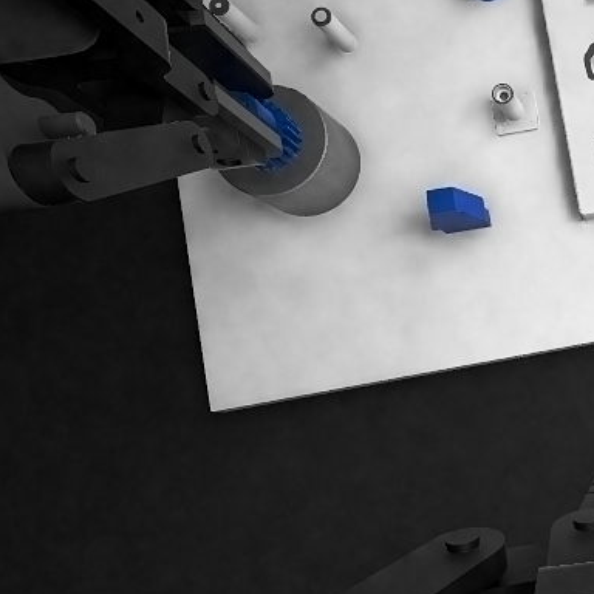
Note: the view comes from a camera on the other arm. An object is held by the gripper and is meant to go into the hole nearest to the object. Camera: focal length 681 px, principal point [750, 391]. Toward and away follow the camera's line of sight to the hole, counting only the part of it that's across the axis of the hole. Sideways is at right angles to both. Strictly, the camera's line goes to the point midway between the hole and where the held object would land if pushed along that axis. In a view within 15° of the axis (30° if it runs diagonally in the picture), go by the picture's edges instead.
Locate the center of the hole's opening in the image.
[267, 139]

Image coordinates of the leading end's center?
[269, 141]

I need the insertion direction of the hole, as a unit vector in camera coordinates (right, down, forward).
[-0.03, 0.07, 1.00]

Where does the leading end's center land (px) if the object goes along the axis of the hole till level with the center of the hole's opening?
[292, 156]

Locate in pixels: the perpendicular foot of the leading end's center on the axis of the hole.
[243, 123]

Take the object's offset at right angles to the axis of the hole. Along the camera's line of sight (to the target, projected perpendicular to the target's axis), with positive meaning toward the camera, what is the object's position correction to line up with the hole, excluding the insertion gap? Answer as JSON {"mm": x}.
{"mm": -11.4}

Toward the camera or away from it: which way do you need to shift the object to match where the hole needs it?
Away
